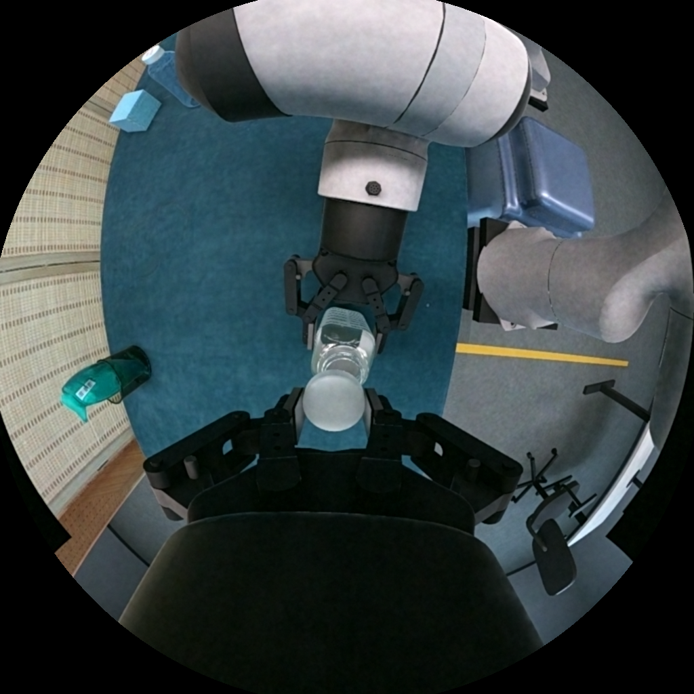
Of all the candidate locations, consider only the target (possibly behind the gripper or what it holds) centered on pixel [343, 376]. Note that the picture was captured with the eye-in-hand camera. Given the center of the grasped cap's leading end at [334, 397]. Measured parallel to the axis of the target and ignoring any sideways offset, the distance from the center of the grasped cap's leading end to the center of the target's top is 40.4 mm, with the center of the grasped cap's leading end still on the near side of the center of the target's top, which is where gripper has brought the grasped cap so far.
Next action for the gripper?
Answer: Tilt the grasped cap's back end 5 degrees away from the viewer, pivoting on its leading end. Shift the grasped cap 6.3 mm to the right and 3.2 mm away from the viewer. Then slide it straight on.
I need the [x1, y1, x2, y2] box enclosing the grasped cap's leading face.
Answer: [304, 369, 363, 423]
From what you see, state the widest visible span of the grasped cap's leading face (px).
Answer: 59 px
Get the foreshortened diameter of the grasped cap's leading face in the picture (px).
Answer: 54 px
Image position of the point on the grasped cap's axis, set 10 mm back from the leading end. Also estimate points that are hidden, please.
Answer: [333, 404]
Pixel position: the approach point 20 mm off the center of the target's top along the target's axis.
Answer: [343, 387]
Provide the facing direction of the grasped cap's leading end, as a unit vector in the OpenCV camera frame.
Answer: [-0.03, -0.22, 0.98]
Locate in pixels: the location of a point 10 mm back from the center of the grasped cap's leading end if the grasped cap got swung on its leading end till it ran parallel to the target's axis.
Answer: [333, 405]
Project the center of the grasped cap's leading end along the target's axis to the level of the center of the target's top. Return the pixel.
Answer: [335, 373]
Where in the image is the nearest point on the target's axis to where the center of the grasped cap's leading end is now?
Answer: [343, 401]
